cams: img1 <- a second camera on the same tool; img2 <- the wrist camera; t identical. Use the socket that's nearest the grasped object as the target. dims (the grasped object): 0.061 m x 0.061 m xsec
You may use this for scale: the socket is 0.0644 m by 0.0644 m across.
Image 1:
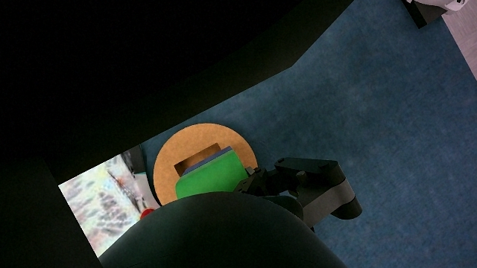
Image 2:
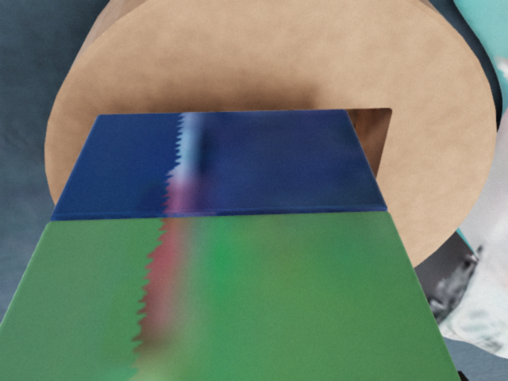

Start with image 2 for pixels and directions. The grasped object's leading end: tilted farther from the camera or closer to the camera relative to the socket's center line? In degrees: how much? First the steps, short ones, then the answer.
Leading end at (227, 205)
50 mm back along its center line: (227, 368)
If it were straight, that would be at (230, 376)
The difference has a component of 7.9 px closer to the camera
At about 2.38 px/mm, that's 7.9 / 2.38 = 3.3 mm
Its back end leans asin(3.3 / 50) = 4° that way, so its leading end points farther from the camera
So: 4 degrees farther
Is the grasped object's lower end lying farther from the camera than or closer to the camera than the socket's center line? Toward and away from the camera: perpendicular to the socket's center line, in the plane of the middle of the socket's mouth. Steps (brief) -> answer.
Image 2: leading end at (227, 205), socket at (273, 197)
Image 1: leading end at (219, 177), socket at (207, 175)
Let g be the gap along the axis, d the offset away from image 2's camera, and s the offset to the right in image 2
s ≈ -13.9 mm
In image 2 it looks 0.6 mm out along the axis: 0.69 g + 0.72 d + 0.05 s = 0.6
In image 1 it looks 16.2 mm across the axis (right is positive): -0.82 d - 0.58 s = 16.2
Solving: g = 12.2 mm, d = -9.9 mm
So: closer
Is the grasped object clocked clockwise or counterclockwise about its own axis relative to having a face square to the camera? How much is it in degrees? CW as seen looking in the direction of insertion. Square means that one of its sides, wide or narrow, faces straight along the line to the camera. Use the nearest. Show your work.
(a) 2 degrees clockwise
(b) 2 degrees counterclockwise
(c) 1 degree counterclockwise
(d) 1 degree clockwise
Across its leading end, its midline runs from (119, 208) to (333, 202)
Square to the camera, that would run from (118, 205) to (333, 205)
So it's rolled about 2° counterclockwise
So: b
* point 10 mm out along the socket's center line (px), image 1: (206, 176)
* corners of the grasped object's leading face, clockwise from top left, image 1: (186, 168), (229, 145), (251, 186), (209, 210)
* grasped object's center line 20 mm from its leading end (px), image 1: (220, 182)
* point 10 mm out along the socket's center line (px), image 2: (276, 219)
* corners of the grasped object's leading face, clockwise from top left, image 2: (96, 112), (347, 107), (323, 273), (136, 280)
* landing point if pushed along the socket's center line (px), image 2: (226, 177)
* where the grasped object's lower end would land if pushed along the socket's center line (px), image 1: (219, 175)
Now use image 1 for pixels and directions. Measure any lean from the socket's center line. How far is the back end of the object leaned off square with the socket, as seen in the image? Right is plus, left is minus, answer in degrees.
2°
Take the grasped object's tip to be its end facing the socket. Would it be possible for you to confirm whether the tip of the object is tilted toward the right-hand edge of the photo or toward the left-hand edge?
It is tilted toward the left-hand edge.
